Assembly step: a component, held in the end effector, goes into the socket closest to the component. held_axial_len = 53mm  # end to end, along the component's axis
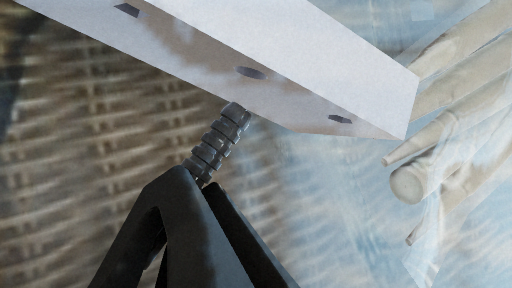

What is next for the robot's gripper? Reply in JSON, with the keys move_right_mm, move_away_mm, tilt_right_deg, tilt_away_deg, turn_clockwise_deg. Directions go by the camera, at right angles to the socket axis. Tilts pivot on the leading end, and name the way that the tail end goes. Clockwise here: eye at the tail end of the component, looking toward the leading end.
{"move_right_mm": -0.6, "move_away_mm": -2.9, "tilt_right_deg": 19, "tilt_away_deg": 0, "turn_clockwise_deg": 0}
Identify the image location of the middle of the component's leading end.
(242, 108)
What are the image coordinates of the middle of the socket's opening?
(250, 73)
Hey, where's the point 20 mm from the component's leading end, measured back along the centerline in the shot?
(201, 163)
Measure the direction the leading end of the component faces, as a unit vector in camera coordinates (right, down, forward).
[0.58, -0.80, 0.14]
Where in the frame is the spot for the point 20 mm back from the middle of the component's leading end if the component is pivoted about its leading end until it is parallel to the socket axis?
(222, 174)
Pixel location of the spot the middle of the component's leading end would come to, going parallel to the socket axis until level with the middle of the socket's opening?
(252, 76)
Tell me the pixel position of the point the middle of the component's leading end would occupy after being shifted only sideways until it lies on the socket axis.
(240, 105)
